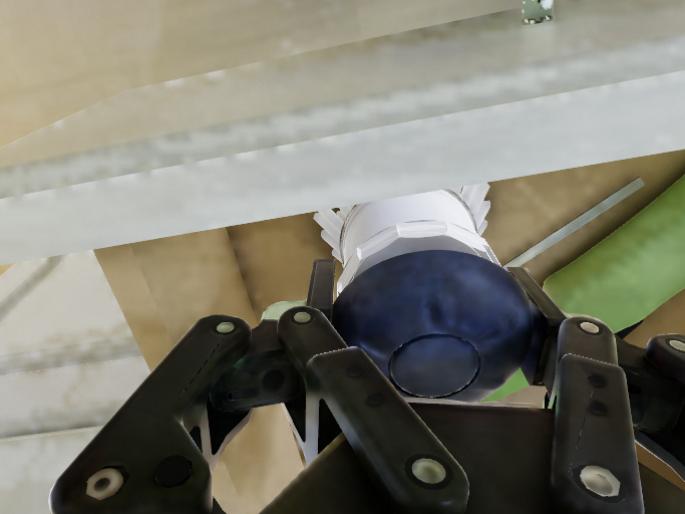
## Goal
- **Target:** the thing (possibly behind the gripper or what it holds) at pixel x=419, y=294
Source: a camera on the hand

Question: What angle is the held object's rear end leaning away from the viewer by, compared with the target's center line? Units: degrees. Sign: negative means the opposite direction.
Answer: 6
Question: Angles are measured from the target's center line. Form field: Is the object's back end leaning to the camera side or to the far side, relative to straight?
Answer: The back end leans 6° to the far side.
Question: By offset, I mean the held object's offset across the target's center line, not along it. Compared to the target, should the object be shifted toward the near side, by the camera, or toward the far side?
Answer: Toward the near side, 3.4 mm.
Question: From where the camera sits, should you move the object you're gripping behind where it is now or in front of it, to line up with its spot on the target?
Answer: In front
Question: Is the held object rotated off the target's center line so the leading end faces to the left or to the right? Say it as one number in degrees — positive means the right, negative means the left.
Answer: 1
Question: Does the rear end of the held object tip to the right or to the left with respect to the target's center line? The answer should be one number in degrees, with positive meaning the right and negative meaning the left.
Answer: -1
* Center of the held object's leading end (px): (427, 332)
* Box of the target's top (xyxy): [338, 220, 502, 358]
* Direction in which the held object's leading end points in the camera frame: [0.02, -0.57, 0.82]
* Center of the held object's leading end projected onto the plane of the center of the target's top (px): (420, 303)
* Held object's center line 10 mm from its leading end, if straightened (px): (432, 354)
